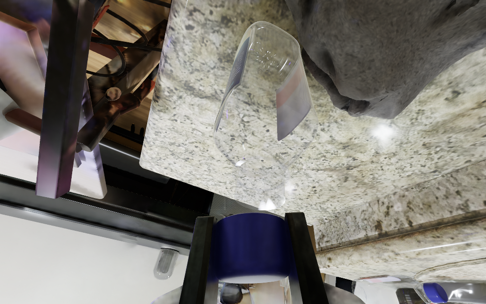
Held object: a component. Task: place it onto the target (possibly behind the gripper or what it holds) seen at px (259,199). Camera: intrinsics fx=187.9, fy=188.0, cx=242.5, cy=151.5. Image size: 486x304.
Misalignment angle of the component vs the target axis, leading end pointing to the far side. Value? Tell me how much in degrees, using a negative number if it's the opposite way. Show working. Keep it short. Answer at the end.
If it were straight, the component would be seen about 71° from end-on
It's seen about 71° from end-on
Its rear end leans 71 - 71 = 0°
Answer: 0
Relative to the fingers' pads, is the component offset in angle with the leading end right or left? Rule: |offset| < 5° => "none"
none
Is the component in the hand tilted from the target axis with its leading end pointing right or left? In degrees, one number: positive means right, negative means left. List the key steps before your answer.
Leading end at [250, 226]
20 mm back along its center line: [253, 279]
If it were straight, that would be at [246, 279]
The difference has a component of 7.1 px right
At about 2.65 px/mm, that's 7.1 / 2.65 = 2.7 mm
Its rear end leans asin(2.7 / 20) = 8° that way, so its leading end points left
Answer: -8
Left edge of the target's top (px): [233, 197]
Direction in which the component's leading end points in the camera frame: [-0.03, -0.76, 0.65]
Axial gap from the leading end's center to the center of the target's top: 13.8 mm
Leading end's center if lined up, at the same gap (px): [257, 227]
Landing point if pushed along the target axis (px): [252, 197]
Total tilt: 8°
